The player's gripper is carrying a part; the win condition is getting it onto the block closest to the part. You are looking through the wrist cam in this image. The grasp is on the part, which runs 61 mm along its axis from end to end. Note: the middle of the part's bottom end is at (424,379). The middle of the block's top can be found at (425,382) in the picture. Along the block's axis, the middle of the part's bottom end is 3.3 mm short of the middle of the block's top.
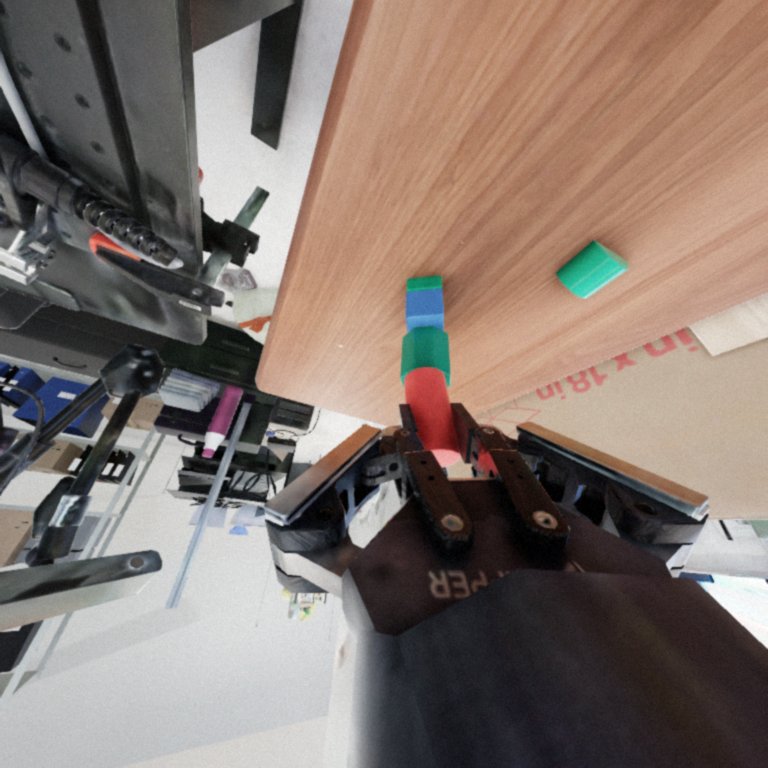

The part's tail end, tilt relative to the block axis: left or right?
right

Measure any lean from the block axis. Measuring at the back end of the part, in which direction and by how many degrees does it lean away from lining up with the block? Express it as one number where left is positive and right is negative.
-5°

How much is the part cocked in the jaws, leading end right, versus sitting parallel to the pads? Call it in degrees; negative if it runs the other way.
0

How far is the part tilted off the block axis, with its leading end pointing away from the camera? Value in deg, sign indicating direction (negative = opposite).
6

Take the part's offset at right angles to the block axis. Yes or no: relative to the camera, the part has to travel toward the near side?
No

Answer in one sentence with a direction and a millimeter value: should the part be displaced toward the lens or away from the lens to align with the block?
It should be displaced 8.4 mm away from the lens.
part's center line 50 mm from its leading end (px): (432,443)
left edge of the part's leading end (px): (404,381)
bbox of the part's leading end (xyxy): [404, 366, 444, 391]
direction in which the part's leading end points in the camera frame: [-0.01, -0.79, 0.61]
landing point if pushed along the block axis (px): (424,376)
